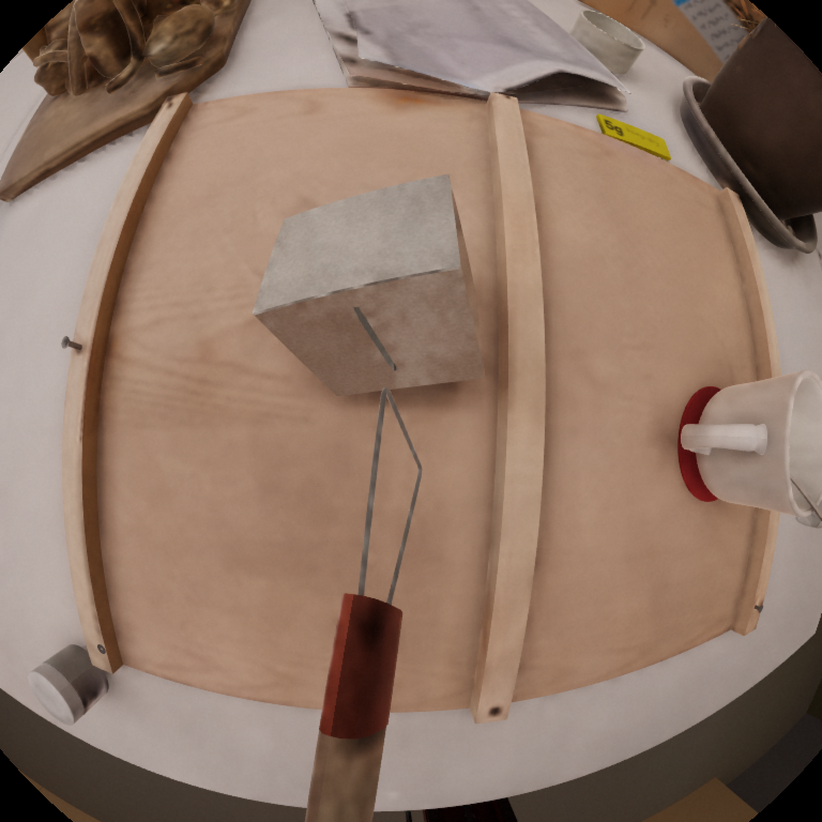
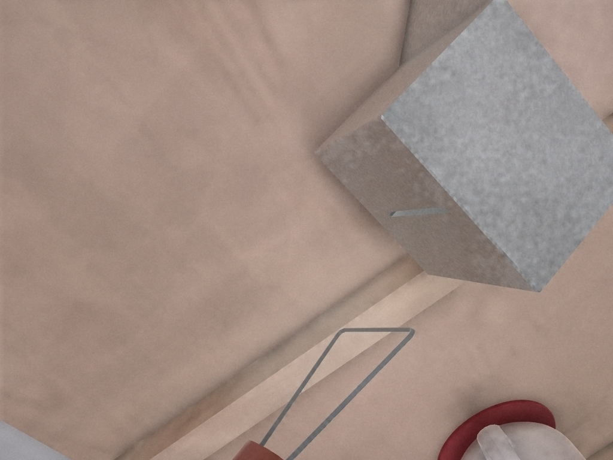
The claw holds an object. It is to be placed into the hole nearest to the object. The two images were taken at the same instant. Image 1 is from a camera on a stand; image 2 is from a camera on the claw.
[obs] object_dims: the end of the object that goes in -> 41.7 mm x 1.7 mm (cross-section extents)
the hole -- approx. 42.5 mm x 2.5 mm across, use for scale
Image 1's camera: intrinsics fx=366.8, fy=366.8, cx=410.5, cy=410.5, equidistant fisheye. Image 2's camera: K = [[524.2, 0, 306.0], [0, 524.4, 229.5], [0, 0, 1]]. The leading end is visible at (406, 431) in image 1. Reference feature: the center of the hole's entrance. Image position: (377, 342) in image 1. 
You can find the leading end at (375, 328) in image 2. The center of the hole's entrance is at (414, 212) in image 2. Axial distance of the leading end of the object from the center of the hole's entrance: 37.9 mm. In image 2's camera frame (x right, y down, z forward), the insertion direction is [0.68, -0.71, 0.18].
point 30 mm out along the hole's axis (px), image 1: (373, 420)
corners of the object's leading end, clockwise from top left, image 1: (383, 384), (388, 384), (422, 466), (419, 466)
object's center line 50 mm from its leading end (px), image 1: (376, 611)
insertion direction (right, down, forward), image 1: [0.00, -0.92, 0.40]
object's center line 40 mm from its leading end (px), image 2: (293, 433)
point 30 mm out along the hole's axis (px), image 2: (354, 277)
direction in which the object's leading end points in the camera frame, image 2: [0.62, -0.64, 0.44]
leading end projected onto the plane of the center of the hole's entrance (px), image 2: (452, 240)
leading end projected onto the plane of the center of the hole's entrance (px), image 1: (407, 323)

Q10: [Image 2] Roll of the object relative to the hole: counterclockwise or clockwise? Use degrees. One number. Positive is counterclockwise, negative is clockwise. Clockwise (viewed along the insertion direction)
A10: -1

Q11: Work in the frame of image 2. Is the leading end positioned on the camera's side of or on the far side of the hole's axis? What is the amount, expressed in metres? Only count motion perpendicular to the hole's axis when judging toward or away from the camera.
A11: camera's side, 0.0029 m

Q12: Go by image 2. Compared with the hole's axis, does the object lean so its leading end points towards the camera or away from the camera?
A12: away

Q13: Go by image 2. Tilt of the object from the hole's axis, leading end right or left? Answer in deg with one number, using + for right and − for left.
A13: -2

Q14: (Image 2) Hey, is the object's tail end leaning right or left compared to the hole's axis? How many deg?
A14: right, 2°

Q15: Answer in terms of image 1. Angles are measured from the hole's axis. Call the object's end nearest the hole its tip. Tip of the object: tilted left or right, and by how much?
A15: Right by 8°
